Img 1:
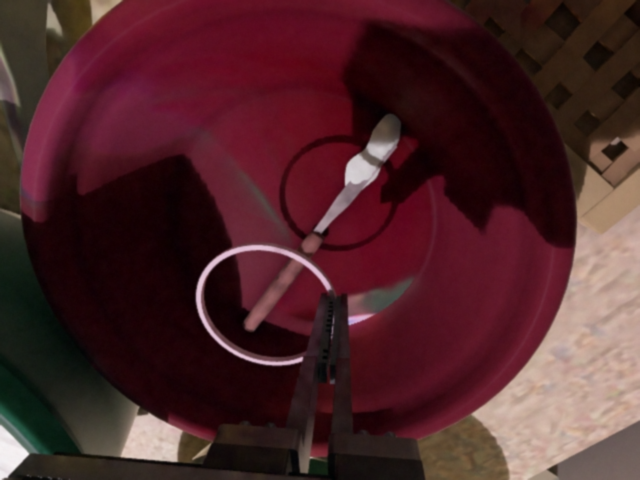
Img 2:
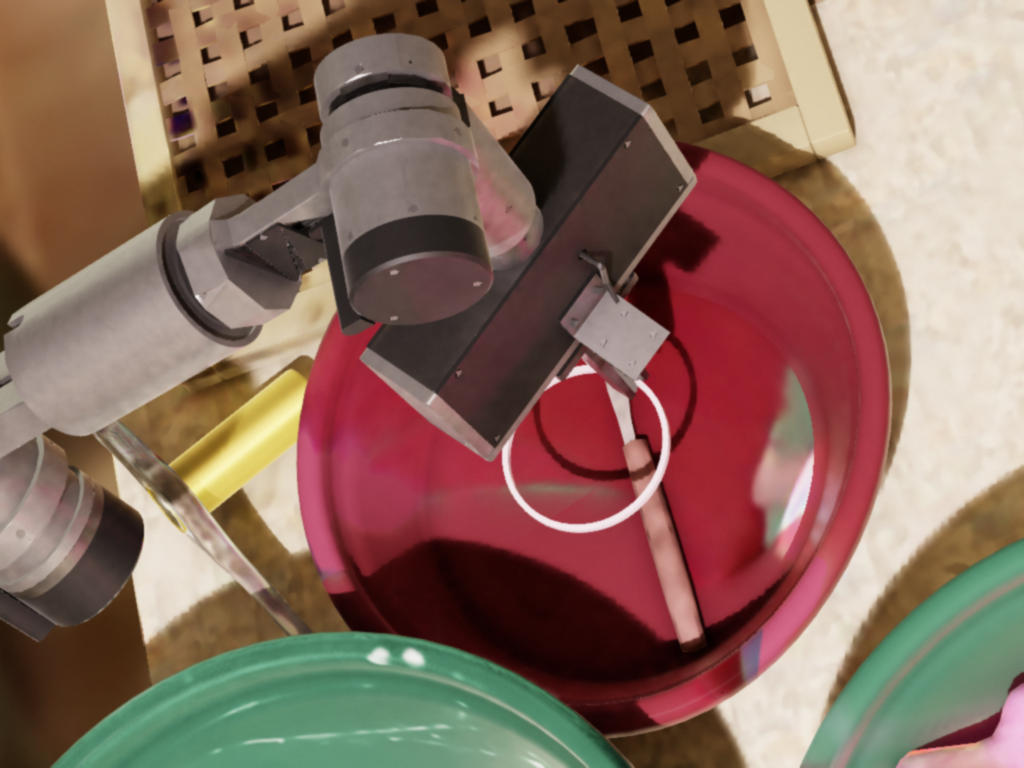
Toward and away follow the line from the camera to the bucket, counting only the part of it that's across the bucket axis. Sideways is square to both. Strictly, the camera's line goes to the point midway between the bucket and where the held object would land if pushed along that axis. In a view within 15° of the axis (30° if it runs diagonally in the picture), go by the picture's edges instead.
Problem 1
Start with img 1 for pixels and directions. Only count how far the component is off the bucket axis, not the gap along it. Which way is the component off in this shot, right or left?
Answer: It's off to the left.
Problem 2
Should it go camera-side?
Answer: Yes.
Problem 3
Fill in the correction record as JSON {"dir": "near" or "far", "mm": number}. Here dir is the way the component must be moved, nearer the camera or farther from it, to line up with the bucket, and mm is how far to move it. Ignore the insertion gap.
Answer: {"dir": "near", "mm": 14}
